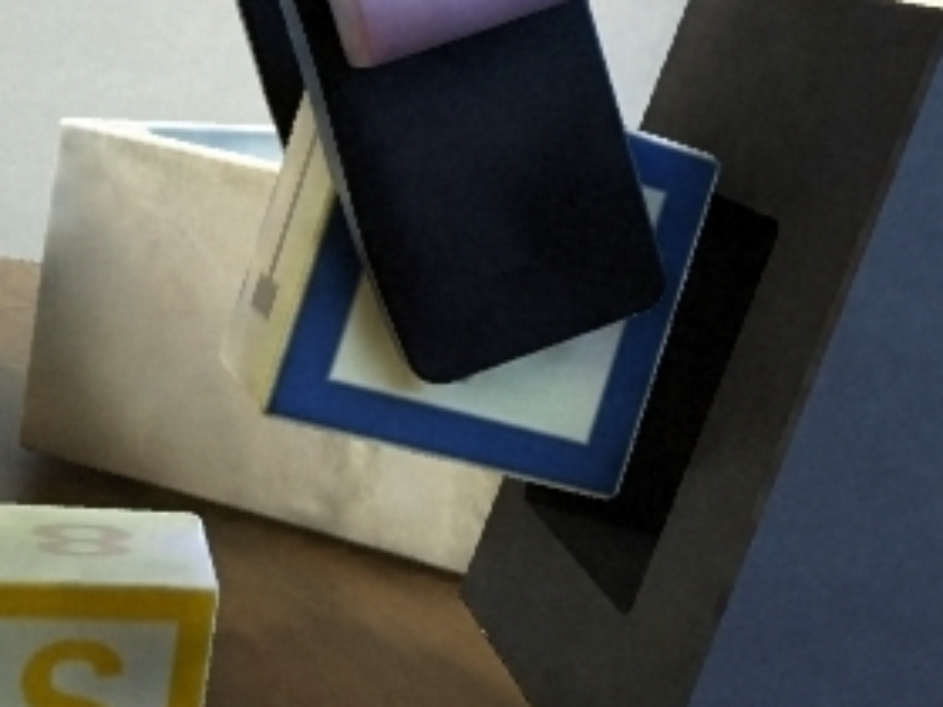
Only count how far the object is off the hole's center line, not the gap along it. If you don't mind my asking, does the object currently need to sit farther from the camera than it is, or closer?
closer

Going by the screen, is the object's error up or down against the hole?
The error is up on the screen.

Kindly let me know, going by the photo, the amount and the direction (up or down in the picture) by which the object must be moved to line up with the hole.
Down, 4.8 mm

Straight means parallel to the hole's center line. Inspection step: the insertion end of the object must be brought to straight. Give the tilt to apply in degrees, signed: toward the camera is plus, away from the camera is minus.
-2°

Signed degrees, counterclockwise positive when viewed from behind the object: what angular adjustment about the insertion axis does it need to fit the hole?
-5

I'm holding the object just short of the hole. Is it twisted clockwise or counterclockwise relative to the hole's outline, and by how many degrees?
Counterclockwise, 5 degrees.

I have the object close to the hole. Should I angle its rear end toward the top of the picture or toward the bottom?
Top
